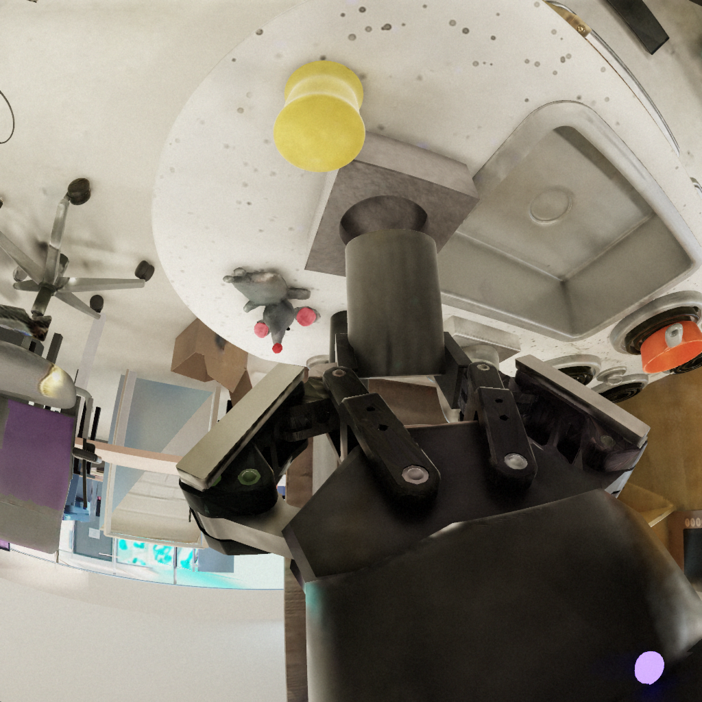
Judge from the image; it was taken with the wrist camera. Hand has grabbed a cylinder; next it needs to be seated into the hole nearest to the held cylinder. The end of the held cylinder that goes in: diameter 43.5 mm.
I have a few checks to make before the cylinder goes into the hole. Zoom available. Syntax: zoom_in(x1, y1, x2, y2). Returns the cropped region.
zoom_in(240, 170, 560, 490)
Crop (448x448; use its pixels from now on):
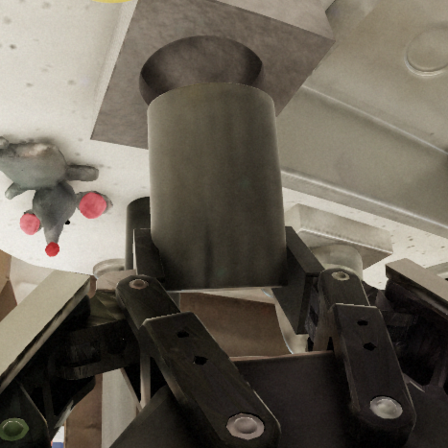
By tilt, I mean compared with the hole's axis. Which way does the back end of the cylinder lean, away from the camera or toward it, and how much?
Away from the camera, 20 degrees.
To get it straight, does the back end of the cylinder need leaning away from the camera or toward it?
Toward the camera
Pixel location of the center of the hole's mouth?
(203, 84)
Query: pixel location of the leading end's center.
(210, 108)
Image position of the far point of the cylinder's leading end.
(212, 129)
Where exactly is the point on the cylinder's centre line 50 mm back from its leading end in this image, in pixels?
(219, 253)
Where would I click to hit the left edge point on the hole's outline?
(139, 90)
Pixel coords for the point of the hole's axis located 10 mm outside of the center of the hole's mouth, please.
(204, 104)
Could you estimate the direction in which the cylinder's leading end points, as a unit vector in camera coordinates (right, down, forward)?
[-0.04, -0.99, 0.10]
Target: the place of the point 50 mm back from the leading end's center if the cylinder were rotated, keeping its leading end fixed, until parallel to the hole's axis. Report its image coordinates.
(221, 237)
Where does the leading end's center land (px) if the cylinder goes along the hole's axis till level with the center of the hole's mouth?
(208, 83)
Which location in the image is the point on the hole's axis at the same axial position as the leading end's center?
(205, 108)
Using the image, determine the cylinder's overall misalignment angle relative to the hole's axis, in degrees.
20°
